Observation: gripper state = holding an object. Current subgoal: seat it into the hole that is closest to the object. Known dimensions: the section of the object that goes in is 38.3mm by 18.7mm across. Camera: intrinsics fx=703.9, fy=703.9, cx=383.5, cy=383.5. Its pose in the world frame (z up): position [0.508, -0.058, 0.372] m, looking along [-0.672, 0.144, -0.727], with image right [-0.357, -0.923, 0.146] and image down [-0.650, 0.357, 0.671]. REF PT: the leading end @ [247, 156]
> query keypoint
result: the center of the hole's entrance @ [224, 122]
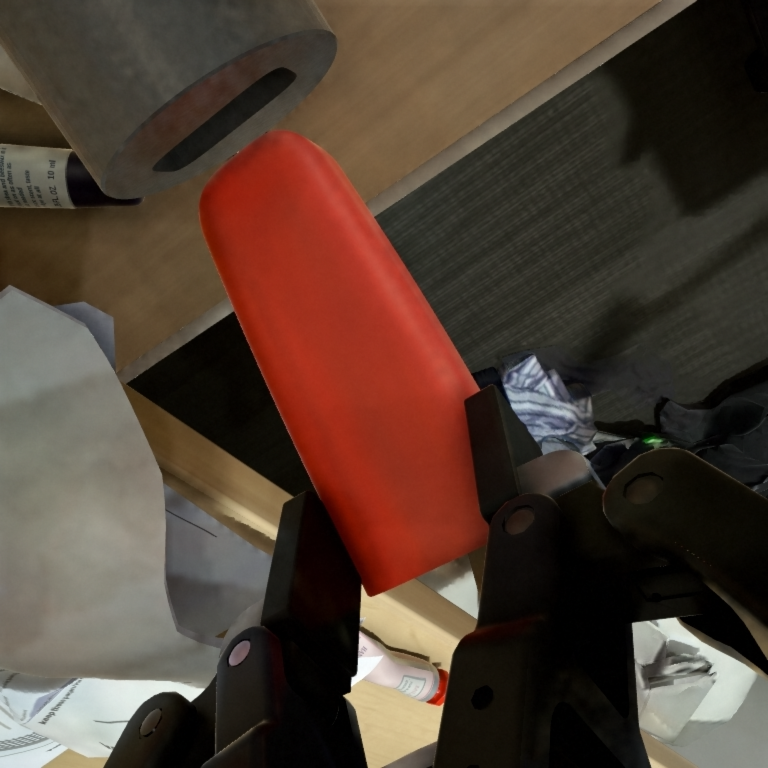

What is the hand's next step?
Swing the object's rear end 5° right and 17° to the far side, pivoting on its leading end. Turn it 2° clockwise, as seen from its rear end. Shift the object 6.1 mm to the near side. Then push it straight in.
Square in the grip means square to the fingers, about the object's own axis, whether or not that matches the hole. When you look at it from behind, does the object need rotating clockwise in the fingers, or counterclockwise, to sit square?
clockwise
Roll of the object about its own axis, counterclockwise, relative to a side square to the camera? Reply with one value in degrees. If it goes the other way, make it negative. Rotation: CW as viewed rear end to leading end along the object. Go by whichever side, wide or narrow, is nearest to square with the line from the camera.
21
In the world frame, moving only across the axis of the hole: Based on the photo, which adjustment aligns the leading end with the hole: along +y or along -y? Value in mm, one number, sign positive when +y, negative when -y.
-0.9
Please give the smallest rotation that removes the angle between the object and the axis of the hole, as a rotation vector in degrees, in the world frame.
[4, -17, 0]
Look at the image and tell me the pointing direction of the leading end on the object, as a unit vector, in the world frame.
[0.64, 0.14, -0.76]
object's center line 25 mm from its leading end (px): [293, 243]
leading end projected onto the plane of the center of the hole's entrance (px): [228, 128]
